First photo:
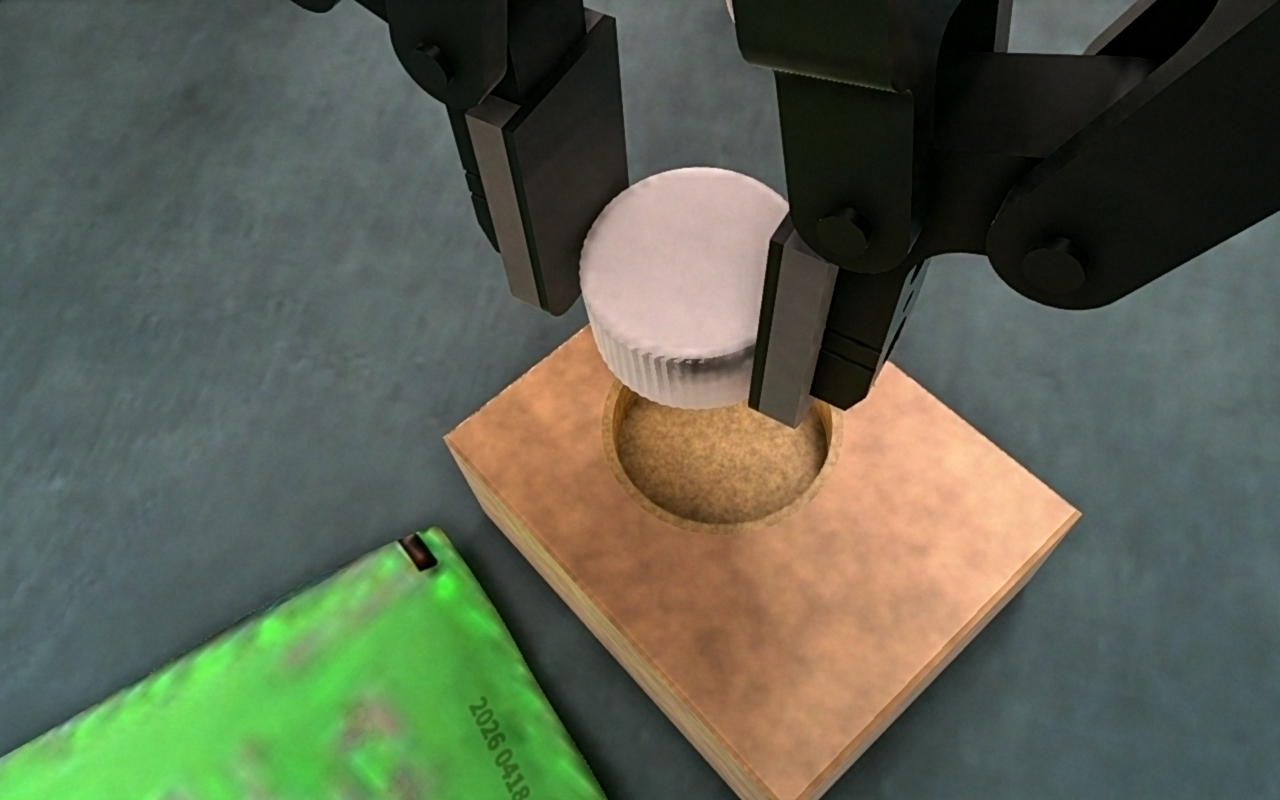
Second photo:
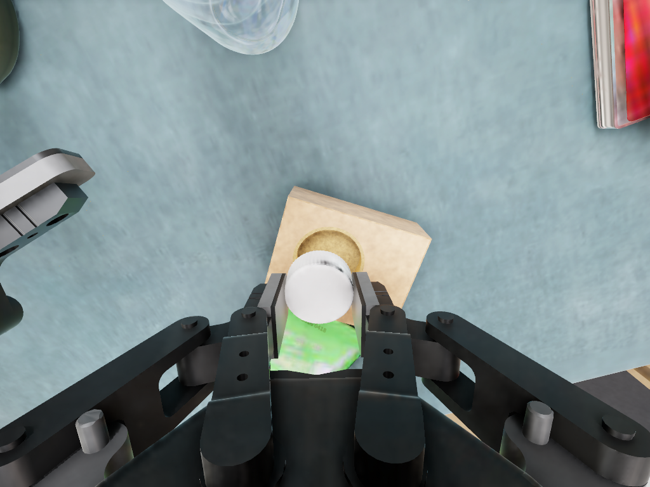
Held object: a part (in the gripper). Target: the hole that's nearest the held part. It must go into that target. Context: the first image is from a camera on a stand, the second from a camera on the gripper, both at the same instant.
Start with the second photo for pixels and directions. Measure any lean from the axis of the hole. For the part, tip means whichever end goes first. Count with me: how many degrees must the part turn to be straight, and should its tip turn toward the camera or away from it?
3 degrees, away from the camera.
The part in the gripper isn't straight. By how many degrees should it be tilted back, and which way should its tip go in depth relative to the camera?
3°, tip away from the camera
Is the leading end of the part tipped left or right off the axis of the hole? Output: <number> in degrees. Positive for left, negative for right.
1
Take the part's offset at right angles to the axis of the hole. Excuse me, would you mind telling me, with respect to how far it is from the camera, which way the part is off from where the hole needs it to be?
Too near the camera
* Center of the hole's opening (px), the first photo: (721, 421)
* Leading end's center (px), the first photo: (699, 317)
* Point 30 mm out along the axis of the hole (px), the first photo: (719, 325)
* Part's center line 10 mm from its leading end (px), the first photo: (696, 280)
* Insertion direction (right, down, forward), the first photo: [0.08, 0.49, 0.87]
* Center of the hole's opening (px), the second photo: (328, 261)
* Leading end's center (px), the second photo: (319, 278)
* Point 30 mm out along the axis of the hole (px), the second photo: (328, 284)
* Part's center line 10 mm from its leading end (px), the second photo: (319, 289)
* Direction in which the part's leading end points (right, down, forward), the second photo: [-0.01, -0.39, 0.92]
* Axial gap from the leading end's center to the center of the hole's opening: 26.7 mm
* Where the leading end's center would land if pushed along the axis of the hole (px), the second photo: (320, 258)
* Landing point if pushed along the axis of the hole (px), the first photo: (703, 403)
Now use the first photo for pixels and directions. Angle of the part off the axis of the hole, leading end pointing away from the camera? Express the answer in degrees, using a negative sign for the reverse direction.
3
